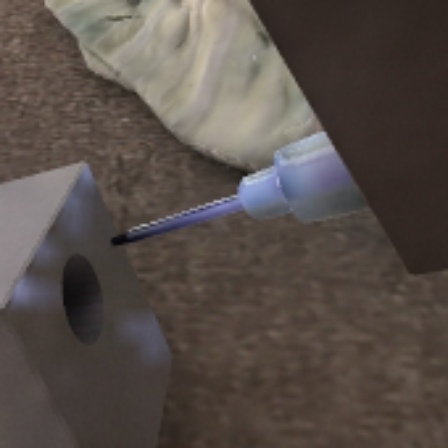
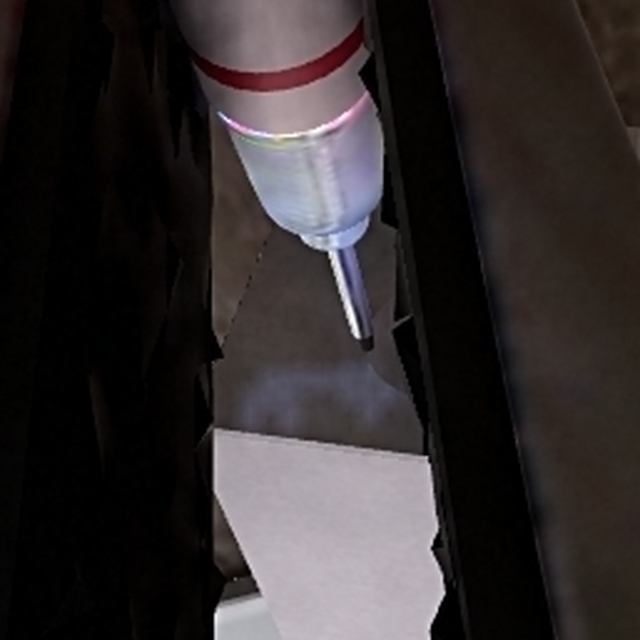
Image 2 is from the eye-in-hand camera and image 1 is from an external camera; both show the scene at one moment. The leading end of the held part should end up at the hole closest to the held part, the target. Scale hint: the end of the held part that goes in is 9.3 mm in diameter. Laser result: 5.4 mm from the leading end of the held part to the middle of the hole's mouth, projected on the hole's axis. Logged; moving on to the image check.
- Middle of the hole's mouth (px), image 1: (83, 298)
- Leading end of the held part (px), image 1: (111, 242)
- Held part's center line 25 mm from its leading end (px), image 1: (299, 184)
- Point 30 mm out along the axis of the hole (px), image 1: (322, 266)
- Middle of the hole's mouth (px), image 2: (434, 337)
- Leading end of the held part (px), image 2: (367, 347)
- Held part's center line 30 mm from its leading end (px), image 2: (308, 129)
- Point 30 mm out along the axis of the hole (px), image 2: (387, 84)
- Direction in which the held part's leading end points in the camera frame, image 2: [0.09, 0.63, 0.77]
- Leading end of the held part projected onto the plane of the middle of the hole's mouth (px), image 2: (377, 384)
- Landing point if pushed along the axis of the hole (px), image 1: (75, 249)
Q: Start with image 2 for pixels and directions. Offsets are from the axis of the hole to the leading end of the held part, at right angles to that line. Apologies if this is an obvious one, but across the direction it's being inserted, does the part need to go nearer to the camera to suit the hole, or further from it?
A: further
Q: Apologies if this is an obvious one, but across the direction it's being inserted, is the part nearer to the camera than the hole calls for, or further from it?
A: nearer
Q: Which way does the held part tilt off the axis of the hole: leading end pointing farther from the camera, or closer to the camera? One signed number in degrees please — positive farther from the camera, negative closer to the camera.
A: 10
